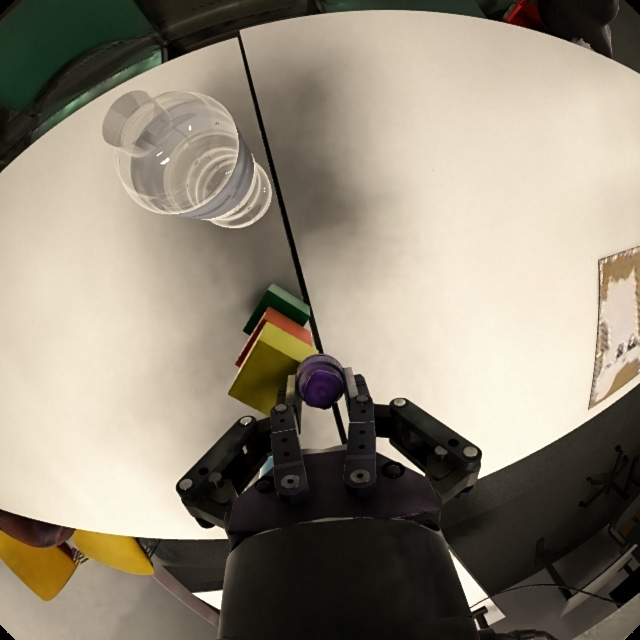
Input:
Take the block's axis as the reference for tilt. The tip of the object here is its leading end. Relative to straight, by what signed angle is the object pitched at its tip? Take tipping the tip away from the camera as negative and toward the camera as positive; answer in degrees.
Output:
-4°
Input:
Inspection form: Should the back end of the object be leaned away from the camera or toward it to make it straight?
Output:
The back end should be leaned 4° away from the camera.
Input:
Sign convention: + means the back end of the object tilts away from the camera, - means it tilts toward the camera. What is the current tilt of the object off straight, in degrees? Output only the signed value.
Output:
-4
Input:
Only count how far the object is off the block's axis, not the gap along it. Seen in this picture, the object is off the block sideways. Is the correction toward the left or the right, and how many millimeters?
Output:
Toward the left, 32 mm
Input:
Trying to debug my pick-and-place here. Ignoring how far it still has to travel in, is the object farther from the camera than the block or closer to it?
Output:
Closer
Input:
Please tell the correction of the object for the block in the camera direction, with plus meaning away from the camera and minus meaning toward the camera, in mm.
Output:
+12 mm
